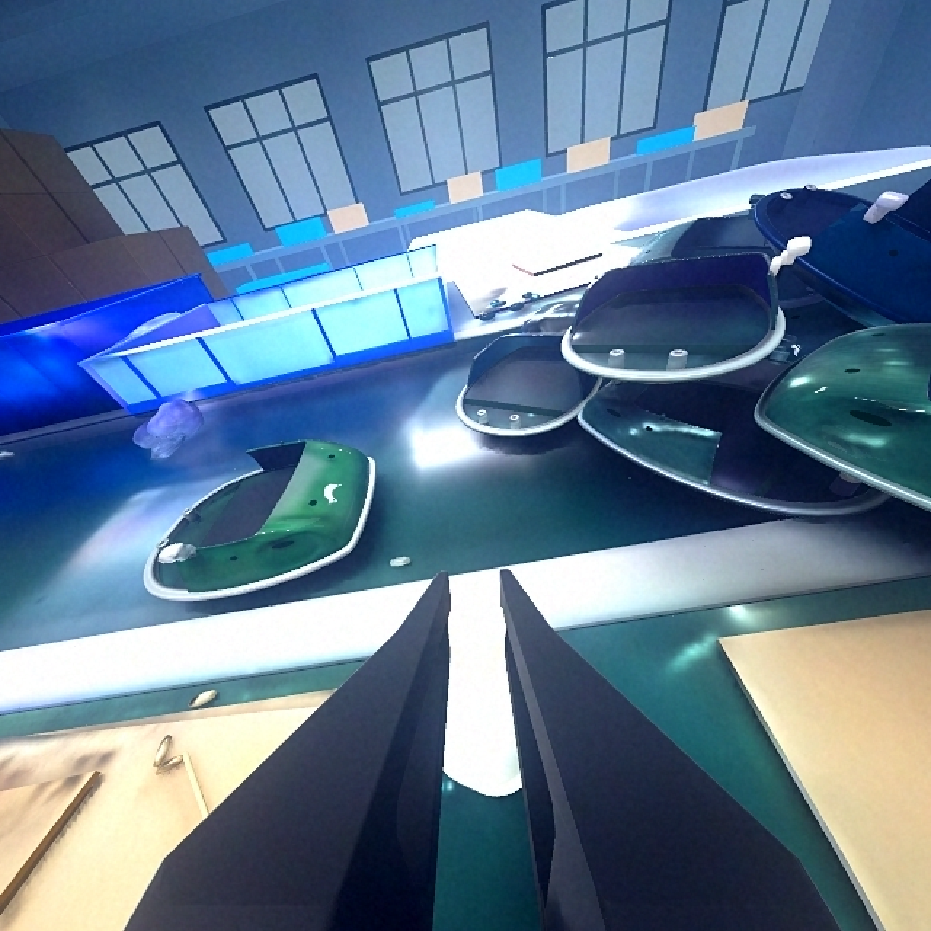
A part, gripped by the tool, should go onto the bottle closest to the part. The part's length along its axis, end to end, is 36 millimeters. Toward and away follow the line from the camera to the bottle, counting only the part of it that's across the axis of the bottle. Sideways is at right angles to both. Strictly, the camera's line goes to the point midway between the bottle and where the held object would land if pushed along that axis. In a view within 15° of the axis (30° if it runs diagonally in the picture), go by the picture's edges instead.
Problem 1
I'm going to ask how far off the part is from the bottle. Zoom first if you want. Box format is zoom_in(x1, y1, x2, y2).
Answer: zoom_in(390, 560, 560, 730)
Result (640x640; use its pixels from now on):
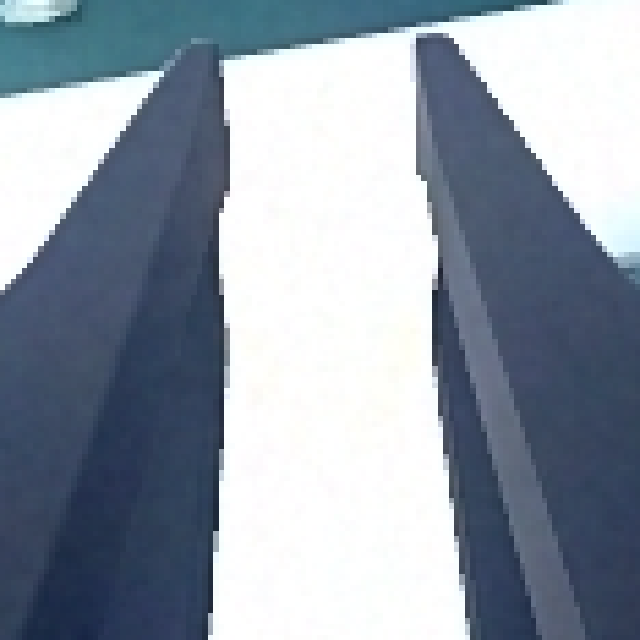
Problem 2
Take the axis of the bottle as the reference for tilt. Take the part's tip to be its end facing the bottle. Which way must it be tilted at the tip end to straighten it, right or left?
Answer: right
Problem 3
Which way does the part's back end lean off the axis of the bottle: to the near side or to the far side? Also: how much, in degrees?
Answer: Far side, 2.0°
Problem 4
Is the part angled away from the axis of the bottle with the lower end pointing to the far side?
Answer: No
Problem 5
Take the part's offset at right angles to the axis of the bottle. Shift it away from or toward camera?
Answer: Toward
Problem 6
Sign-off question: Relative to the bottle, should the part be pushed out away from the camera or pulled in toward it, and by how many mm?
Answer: In toward the camera, 3 mm
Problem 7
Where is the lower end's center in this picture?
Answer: (332, 344)
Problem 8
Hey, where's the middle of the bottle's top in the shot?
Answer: (289, 438)
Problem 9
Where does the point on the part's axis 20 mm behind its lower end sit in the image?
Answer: (319, 210)
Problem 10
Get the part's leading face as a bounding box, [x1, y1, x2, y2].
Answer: [230, 244, 436, 458]
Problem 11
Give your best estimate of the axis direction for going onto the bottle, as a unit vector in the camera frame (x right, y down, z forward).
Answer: [0.19, 0.74, 0.64]
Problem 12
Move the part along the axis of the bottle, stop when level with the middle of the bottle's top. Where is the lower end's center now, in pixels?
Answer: (341, 362)
